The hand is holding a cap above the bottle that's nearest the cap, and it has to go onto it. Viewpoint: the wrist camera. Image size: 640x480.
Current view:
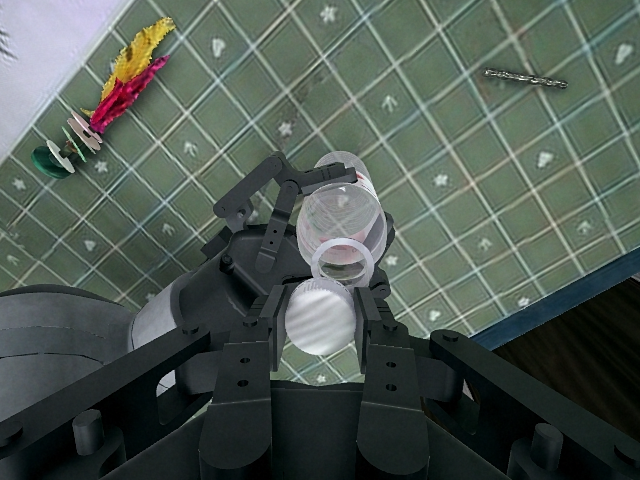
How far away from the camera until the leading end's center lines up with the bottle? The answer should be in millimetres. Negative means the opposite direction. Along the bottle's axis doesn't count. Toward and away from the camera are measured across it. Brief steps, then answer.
Leading end at (321, 308), bottle at (342, 267)
Gap along the axis ≈ 22.6 mm
Pushed straight on, it lands at (322, 283)
Its miss has a component of 17.2 px away from the camera
Scale that way ≈ 1.65 px/mm
Offset = 17.2 / 1.65 = 10.4 mm
Final answer: -10.4
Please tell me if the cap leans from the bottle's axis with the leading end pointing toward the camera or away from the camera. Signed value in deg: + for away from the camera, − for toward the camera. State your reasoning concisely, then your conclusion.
Leading end at (321, 308)
10 mm back along its center line: (320, 317)
If it were straight, that would be at (320, 321)
The difference has a component of 3.7 px toward the camera
At about 1.84 px/mm, that's 3.7 / 1.84 = 2.0 mm
Its tail end leans asin(2.0 / 10) = 12° that way, so its leading end points away from the camera
Final answer: 12
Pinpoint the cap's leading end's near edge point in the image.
(321, 276)
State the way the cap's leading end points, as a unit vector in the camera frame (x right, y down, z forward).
[0.03, -0.20, 0.98]
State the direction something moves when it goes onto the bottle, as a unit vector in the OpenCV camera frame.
[0.05, -0.40, 0.92]
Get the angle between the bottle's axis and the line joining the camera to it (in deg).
28 deg
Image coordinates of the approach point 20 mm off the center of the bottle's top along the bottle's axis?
(343, 287)
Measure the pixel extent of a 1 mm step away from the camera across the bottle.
1.7
